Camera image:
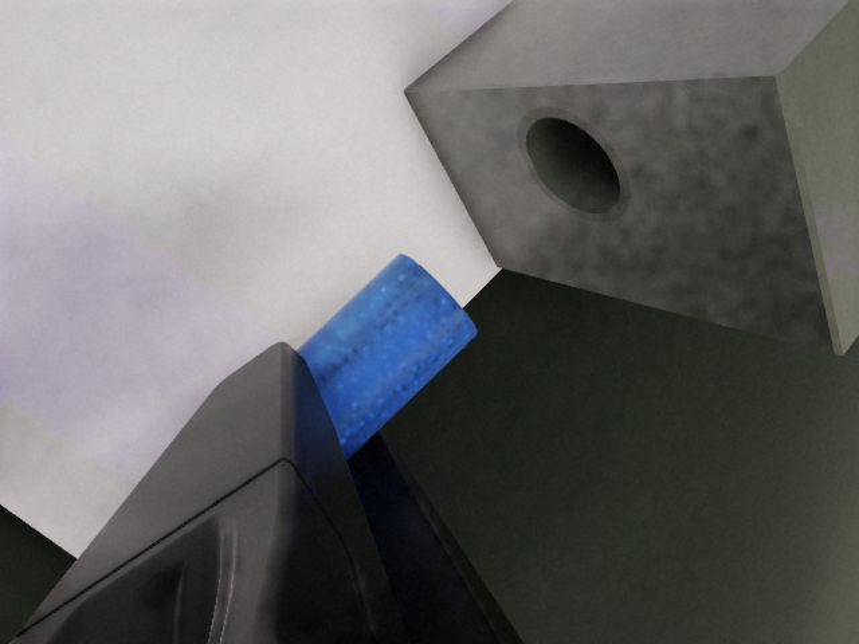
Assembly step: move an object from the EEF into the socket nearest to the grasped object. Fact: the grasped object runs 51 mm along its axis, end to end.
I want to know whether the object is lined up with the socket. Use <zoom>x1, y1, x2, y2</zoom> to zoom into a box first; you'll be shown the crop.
<zoom>220, 20, 700, 500</zoom>
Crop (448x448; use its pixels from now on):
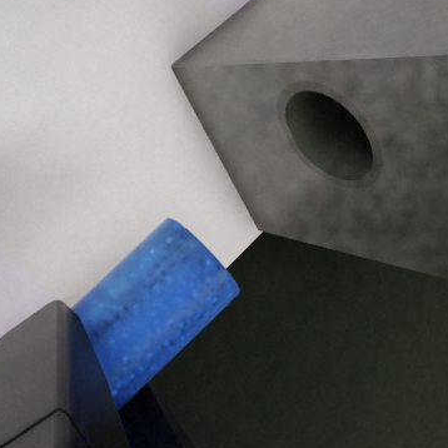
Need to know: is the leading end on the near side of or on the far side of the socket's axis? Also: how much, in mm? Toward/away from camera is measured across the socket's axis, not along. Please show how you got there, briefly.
Leading end at (206, 252), socket at (327, 137)
Gap along the axis ≈ 27.1 mm
Pushed straight in, it lands at (326, 136)
Its miss has a component of 0.3 px to the near side
Scale that way ≈ 3.83 px/mm
Offset = 0.3 / 3.83 = 0.1 mm
Answer: 0.1 mm to the near side
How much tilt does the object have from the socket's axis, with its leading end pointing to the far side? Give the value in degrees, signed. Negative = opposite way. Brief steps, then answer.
If it were straight, the object would be seen about 70° from end-on
It's seen about 83° from end-on
Its tail end leans 83 - 70 = 13° to the far side, so its leading end points to the near side
Answer: -13
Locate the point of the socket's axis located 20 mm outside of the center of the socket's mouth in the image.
(240, 221)
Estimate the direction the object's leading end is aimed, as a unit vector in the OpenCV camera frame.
[0.72, -0.69, 0.09]
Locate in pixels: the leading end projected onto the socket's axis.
(207, 253)
